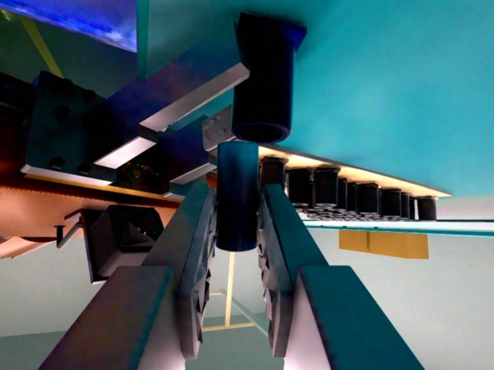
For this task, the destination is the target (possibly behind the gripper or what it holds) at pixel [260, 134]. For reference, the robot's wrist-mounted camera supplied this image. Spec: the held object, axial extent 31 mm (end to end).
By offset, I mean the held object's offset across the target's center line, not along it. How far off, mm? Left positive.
6.7 mm
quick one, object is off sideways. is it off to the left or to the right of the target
to the left
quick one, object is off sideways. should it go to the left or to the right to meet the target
to the right
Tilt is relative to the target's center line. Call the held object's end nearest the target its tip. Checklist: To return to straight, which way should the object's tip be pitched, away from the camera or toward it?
The tip should be pitched 10° away from the camera.
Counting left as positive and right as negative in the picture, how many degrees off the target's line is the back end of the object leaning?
-3°
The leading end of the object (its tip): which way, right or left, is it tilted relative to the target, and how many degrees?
Left, 3°
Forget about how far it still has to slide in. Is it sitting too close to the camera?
Yes
